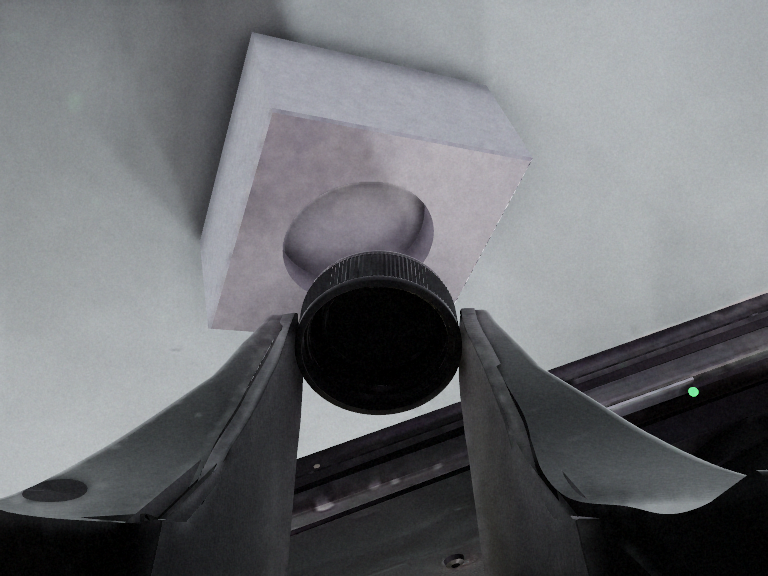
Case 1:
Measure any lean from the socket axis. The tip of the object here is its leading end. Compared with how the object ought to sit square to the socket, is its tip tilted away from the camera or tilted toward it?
Away from the camera

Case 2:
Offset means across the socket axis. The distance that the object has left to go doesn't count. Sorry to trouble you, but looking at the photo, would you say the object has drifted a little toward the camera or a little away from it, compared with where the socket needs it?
away

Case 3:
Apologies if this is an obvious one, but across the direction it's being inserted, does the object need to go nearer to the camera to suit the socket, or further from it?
nearer

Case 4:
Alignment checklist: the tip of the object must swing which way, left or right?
left

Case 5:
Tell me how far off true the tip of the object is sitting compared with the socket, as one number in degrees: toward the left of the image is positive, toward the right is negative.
-10°
